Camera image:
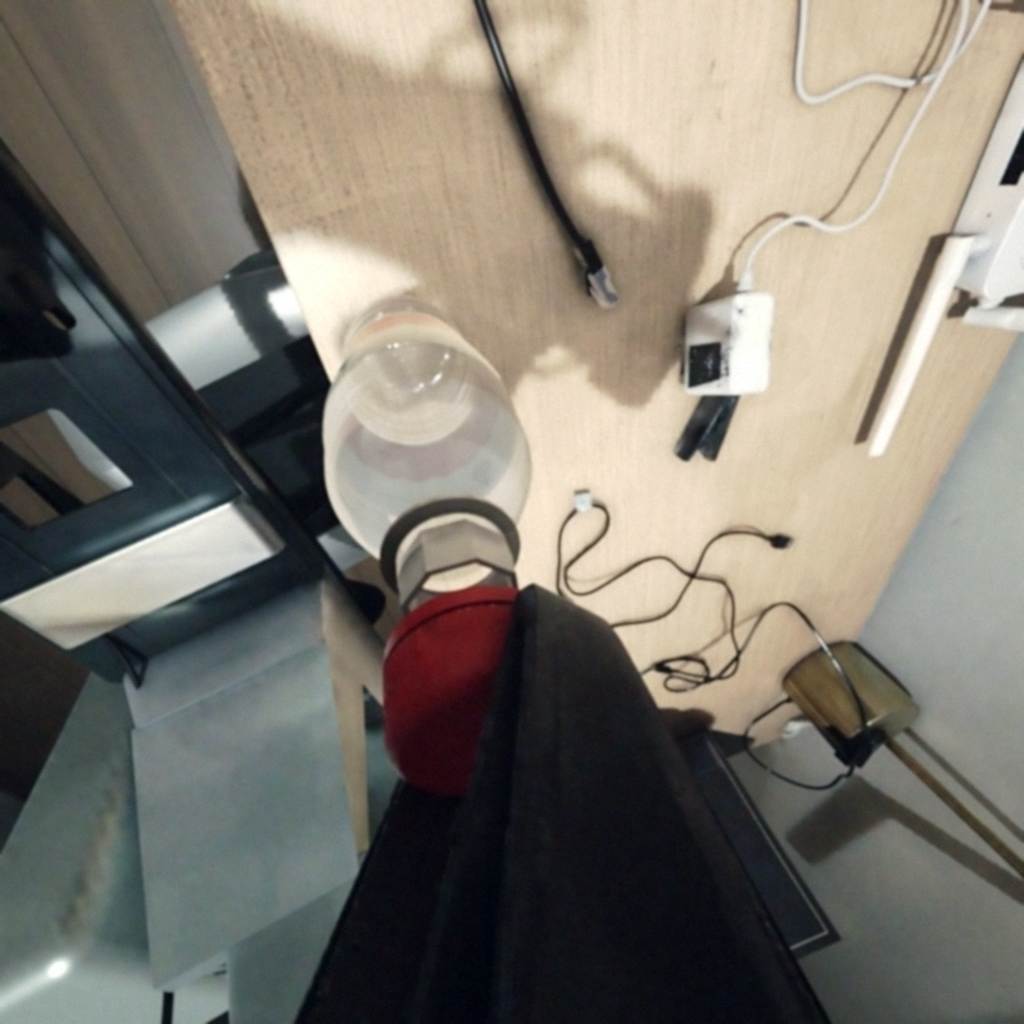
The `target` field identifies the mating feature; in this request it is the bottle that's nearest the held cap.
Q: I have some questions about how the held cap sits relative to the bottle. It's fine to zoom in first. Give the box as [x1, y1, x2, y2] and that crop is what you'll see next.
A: [310, 490, 590, 770]
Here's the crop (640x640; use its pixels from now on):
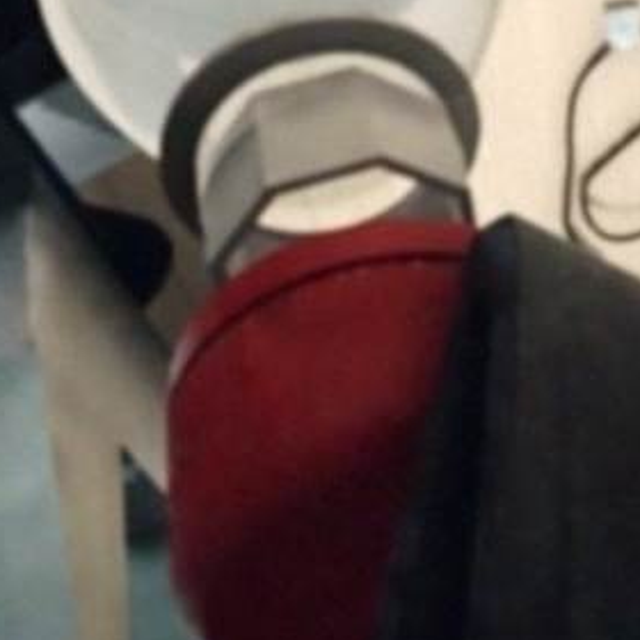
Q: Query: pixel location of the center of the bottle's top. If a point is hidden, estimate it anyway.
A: [354, 265]
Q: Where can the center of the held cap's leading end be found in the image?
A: [378, 370]
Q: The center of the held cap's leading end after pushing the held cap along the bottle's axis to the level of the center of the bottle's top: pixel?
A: [346, 236]
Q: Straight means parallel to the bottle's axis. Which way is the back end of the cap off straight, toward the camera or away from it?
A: Toward the camera, by 2°.
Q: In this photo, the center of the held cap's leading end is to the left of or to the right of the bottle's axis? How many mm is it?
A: left, 0.1 mm
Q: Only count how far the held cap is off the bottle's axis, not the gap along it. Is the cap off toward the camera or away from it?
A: toward
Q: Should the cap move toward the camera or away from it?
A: away
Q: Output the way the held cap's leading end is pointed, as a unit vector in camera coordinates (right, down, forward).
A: [-0.22, -0.53, 0.82]
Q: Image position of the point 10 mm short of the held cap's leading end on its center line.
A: [400, 487]
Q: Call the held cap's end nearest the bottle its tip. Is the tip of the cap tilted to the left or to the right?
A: The tip is tilted to the right.
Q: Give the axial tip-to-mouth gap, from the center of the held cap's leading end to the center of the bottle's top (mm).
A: 14.6 mm
